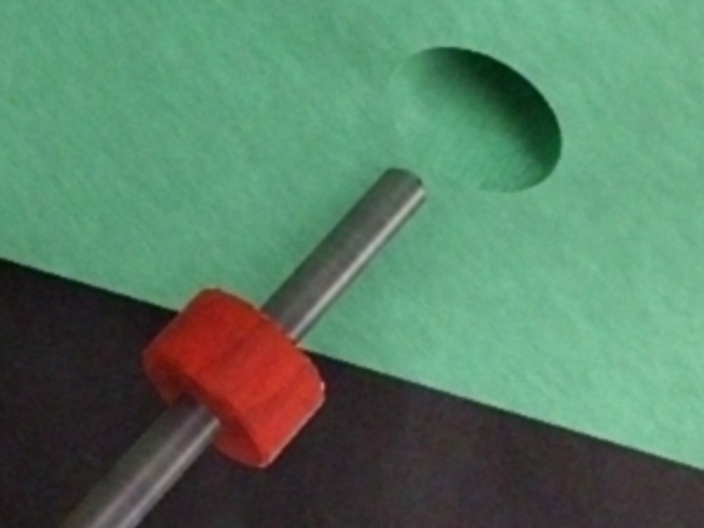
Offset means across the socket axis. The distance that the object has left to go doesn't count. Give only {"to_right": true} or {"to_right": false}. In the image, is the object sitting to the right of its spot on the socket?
{"to_right": false}
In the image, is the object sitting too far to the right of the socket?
No
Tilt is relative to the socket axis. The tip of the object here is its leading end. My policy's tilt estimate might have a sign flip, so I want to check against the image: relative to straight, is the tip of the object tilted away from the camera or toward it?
The tip is tilted toward the camera.
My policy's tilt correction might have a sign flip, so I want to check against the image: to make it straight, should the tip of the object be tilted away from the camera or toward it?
The tip should be tilted away from the camera.
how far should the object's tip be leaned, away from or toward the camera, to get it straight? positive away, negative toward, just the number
+12.5°
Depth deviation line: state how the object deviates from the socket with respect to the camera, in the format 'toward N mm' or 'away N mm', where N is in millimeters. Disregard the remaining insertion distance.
away 2.3 mm
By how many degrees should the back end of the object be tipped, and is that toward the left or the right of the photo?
6.7°, toward the right.
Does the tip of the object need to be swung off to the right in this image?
No.
